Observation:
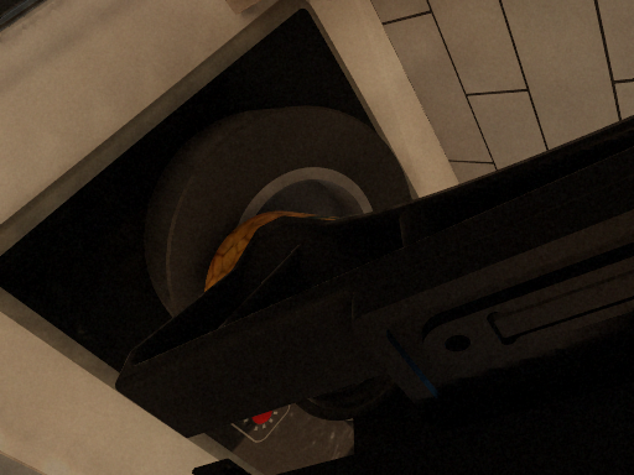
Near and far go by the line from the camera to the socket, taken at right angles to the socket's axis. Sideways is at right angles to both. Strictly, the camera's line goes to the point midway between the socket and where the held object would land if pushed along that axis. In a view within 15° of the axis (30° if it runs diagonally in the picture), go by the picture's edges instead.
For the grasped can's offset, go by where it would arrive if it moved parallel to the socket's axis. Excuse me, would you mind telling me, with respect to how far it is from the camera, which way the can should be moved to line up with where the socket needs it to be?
Farther from the camera
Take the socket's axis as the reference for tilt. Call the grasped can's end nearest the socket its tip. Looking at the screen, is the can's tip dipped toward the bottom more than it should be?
Yes
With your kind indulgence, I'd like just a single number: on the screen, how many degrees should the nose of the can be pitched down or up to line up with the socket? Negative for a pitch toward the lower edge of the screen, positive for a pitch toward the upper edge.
+6°
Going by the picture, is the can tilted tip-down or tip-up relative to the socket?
tip-down
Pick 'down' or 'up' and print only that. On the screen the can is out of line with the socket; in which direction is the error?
down
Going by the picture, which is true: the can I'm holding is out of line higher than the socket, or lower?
lower
